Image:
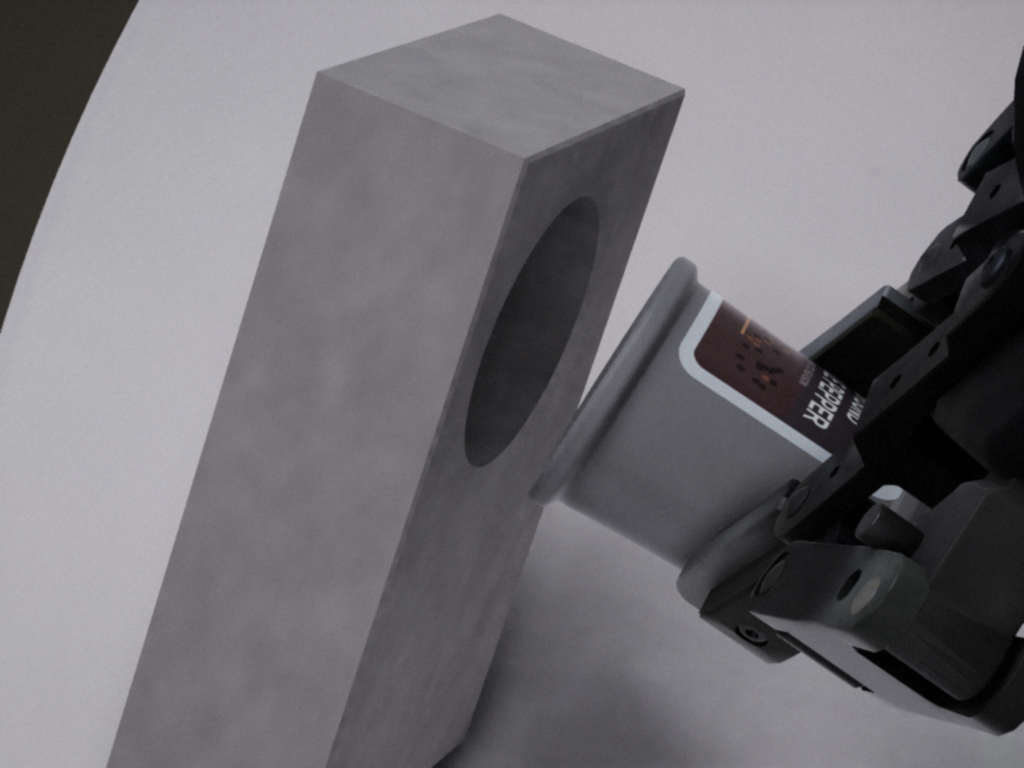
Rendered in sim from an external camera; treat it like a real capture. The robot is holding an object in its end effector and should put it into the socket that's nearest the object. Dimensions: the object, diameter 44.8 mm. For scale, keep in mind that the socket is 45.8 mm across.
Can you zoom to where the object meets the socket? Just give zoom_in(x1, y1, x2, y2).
zoom_in(360, 60, 900, 600)
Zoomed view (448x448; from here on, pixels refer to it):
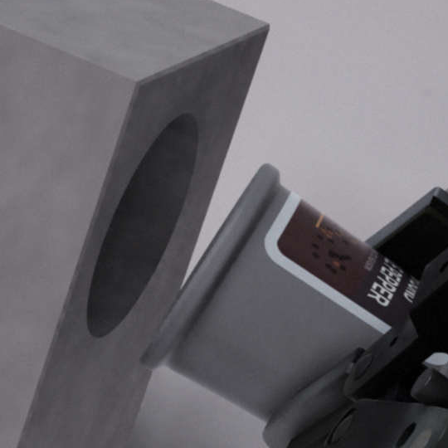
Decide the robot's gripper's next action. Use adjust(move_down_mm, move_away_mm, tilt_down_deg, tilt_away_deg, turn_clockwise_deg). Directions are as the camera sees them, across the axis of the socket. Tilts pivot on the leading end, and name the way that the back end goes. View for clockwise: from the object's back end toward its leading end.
adjust(-1.7, -2.5, -10, -15, 0)
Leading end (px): [199, 260]
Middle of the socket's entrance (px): [143, 226]
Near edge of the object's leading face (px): [198, 266]
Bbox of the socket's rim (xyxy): [87, 113, 198, 337]
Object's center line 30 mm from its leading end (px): [332, 347]
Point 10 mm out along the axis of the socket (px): [191, 246]
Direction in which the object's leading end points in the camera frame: [-0.84, -0.55, 0.00]
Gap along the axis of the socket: 11.9 mm
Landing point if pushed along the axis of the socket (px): [143, 235]
